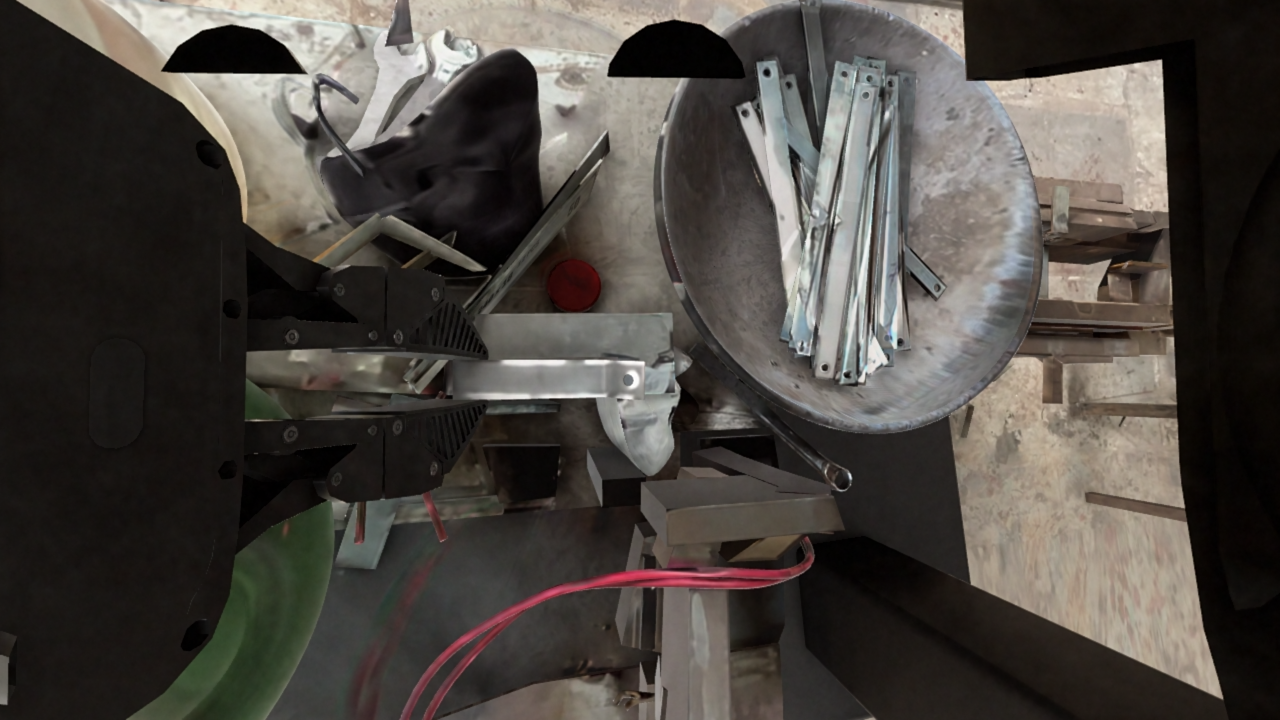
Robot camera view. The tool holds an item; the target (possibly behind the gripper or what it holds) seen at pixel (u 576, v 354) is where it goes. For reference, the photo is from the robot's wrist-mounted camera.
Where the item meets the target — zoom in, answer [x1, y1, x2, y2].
[340, 60, 860, 580]
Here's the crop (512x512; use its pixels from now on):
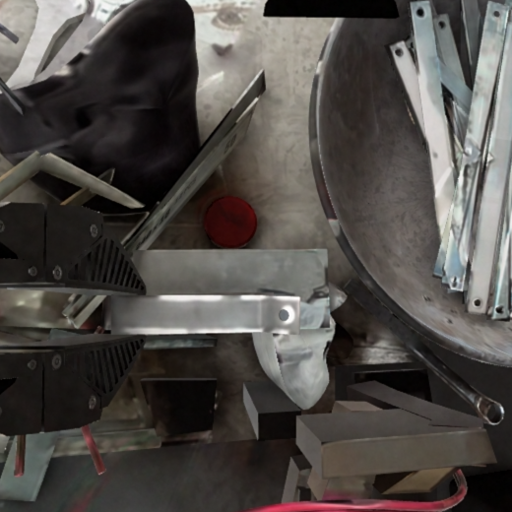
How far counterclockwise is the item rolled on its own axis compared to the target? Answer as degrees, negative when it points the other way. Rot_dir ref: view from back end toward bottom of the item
-1
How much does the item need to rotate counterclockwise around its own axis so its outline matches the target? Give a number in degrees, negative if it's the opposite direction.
1
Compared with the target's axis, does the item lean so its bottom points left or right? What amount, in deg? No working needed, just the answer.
left, 10 degrees
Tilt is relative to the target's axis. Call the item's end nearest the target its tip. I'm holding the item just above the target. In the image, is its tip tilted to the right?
No
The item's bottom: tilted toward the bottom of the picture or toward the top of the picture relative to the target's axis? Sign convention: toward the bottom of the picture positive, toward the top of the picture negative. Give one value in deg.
-7
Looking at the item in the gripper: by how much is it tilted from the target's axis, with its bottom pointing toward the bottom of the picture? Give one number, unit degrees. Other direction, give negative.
-7
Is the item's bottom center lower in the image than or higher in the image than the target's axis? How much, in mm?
lower, 11.9 mm
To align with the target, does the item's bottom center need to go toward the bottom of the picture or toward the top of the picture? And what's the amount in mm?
up, 11.9 mm
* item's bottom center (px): (199, 307)
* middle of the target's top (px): (233, 290)
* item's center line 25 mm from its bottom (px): (205, 310)
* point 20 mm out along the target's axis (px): (234, 287)
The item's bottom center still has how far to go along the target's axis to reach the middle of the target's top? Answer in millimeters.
Hard to tell when looking along the axis: about 0 to 27 mm. A side view would settle it.
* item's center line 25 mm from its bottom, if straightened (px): (197, 304)
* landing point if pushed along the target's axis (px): (200, 308)
